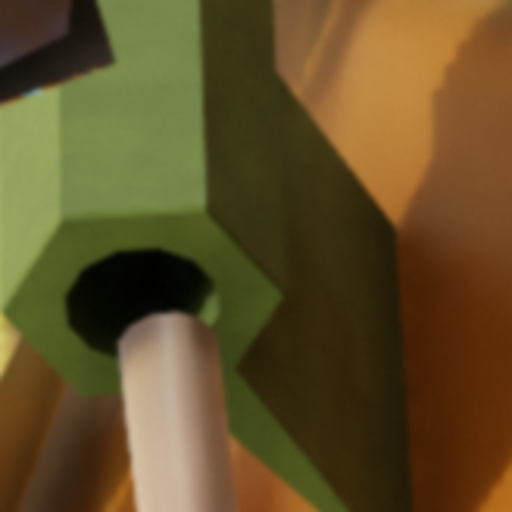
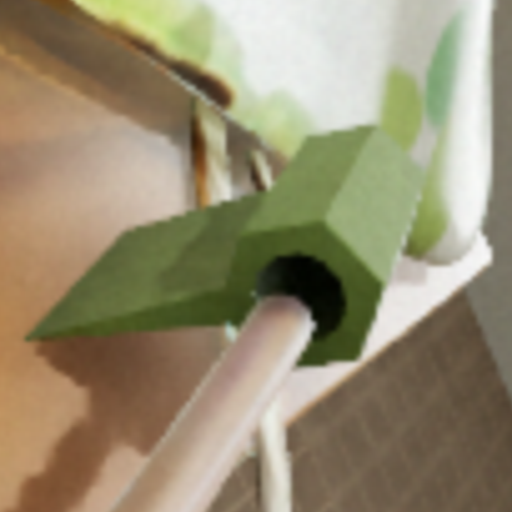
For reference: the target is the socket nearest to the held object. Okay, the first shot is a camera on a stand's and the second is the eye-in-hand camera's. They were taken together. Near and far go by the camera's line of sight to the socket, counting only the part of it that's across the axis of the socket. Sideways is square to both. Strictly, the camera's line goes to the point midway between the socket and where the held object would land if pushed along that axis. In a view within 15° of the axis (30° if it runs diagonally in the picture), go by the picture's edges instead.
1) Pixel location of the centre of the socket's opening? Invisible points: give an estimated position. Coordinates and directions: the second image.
(299, 298)
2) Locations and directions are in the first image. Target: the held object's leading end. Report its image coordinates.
(167, 343)
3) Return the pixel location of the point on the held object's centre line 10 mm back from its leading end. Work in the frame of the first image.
(176, 424)
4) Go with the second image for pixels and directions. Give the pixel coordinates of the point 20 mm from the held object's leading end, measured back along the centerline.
(240, 385)
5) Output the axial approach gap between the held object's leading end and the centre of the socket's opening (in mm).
4.3
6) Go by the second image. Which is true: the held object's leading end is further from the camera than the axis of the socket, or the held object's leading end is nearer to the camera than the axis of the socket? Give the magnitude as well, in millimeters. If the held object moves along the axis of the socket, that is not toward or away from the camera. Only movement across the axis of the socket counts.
2.3 mm further
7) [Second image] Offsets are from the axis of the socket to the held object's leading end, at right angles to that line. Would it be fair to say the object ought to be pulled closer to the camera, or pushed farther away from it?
pulled
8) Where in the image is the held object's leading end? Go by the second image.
(283, 321)
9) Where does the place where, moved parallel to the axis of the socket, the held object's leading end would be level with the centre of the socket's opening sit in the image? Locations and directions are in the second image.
(290, 309)
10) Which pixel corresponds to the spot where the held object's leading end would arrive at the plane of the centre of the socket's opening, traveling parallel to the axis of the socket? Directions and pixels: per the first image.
(166, 310)
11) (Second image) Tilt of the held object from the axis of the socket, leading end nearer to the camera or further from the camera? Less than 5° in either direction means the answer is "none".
none
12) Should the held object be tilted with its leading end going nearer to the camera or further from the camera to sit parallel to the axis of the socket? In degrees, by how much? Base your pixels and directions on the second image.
4° further
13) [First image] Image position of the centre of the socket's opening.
(142, 305)
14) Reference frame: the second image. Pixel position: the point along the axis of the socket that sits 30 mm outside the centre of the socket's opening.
(250, 390)
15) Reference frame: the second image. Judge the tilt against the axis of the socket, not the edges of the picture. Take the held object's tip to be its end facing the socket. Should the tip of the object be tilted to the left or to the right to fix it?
The tip should be tilted to the left.
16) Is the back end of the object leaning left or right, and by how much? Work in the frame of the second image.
Left, 3°
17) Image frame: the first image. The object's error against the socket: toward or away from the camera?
Away
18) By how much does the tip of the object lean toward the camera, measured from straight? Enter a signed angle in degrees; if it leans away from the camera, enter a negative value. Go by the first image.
3°
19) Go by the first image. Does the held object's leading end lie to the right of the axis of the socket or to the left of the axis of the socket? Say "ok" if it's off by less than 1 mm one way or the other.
right
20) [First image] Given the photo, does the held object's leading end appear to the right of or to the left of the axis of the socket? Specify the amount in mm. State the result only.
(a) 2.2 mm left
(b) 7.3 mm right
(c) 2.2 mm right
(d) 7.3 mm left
c
